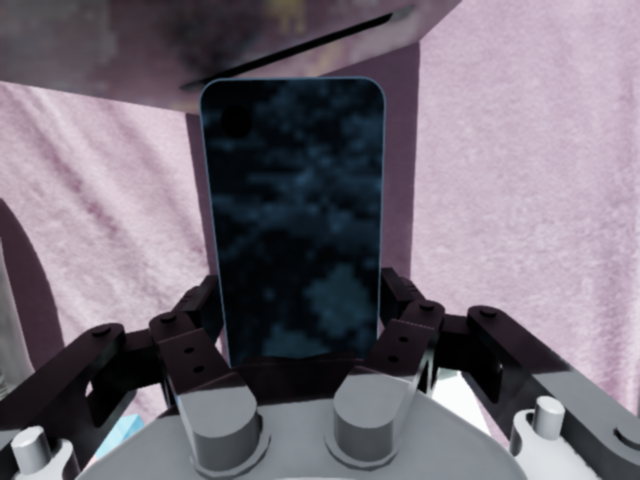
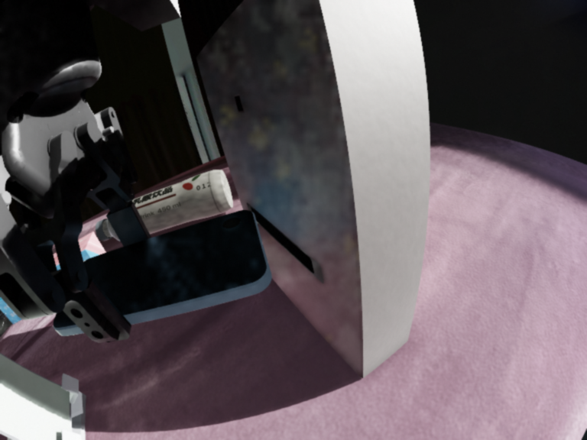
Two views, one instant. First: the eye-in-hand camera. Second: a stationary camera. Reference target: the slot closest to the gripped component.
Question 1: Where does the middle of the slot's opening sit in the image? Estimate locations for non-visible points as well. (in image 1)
(293, 51)

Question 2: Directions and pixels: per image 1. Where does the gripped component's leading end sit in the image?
(292, 78)

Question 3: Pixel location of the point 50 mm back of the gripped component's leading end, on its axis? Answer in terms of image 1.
(297, 207)

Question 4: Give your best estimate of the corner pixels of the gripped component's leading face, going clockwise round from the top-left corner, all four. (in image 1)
(207, 77), (373, 74), (369, 79), (213, 81)

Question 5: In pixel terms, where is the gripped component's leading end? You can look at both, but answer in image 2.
(261, 240)

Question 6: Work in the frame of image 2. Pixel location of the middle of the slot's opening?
(276, 234)

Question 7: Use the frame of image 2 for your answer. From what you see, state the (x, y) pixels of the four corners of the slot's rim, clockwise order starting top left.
(250, 206), (311, 258), (314, 274), (254, 219)

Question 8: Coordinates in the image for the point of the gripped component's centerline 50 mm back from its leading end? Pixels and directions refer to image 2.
(181, 264)

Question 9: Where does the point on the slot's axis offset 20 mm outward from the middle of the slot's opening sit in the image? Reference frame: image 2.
(245, 250)

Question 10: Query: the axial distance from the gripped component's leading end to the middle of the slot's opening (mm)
8 mm

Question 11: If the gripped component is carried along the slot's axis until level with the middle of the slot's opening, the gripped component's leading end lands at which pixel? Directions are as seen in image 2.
(274, 234)

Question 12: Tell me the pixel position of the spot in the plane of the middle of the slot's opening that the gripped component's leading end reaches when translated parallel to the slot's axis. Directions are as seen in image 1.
(284, 55)

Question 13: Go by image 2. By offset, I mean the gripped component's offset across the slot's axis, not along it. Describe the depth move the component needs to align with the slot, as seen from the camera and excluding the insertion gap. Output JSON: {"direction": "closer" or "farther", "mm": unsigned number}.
{"direction": "closer", "mm": 4}

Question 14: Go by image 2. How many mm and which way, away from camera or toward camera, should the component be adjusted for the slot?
4 mm toward the camera.

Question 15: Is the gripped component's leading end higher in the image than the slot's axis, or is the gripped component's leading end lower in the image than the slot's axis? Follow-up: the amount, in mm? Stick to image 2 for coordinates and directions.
Higher, 1 mm

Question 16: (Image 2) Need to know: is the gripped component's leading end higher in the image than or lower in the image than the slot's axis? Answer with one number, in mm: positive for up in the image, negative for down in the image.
1

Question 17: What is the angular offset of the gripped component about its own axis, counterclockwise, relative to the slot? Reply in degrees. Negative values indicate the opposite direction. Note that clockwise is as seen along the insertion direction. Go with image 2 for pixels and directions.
-3

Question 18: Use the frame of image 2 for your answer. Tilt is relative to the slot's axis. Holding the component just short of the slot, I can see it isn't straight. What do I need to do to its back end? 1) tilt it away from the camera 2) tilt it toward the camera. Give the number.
2

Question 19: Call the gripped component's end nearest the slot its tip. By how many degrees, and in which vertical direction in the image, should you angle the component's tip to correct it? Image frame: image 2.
10° up

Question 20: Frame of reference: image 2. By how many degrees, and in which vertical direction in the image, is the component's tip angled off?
10° down

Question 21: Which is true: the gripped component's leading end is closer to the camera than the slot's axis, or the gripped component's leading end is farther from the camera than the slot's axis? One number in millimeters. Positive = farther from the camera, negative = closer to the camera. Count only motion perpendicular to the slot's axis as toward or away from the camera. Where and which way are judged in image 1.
2
